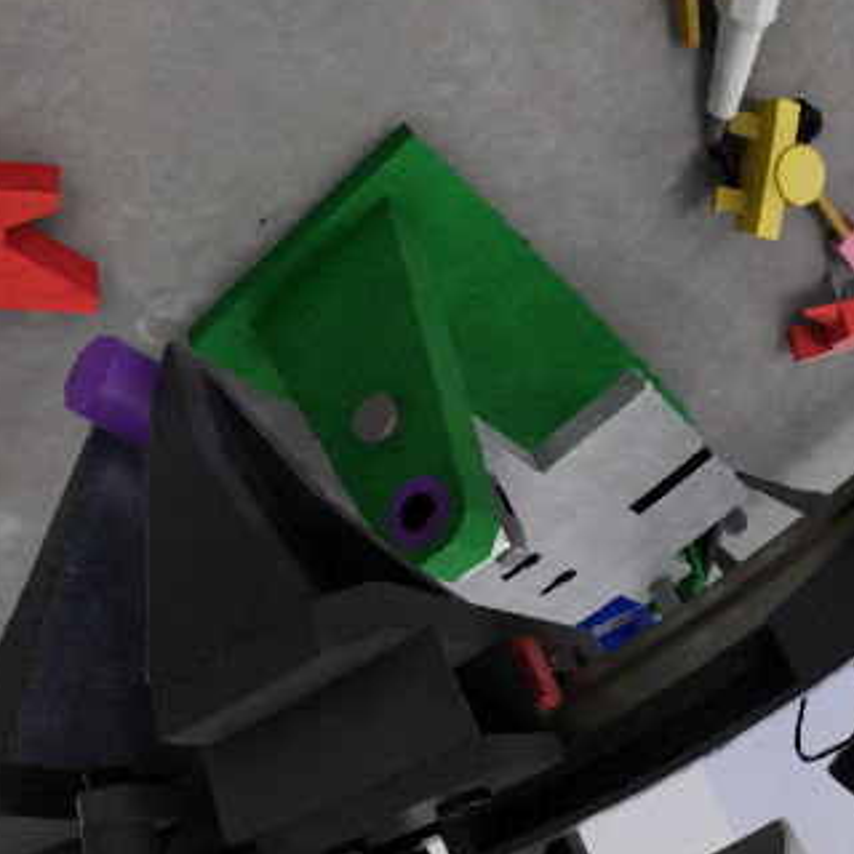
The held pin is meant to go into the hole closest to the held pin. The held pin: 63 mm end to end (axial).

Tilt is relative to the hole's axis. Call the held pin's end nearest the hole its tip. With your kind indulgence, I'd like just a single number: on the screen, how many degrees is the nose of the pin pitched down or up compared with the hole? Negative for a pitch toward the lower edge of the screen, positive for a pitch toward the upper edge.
-2°
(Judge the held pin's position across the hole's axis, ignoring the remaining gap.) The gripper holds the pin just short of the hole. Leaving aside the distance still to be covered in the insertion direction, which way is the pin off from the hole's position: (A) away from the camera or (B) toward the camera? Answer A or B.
B
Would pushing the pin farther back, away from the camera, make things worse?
No
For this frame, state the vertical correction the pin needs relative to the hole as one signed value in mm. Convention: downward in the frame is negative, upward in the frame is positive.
+6 mm
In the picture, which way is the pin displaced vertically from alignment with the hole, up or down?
Down
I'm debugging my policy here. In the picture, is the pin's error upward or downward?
Downward
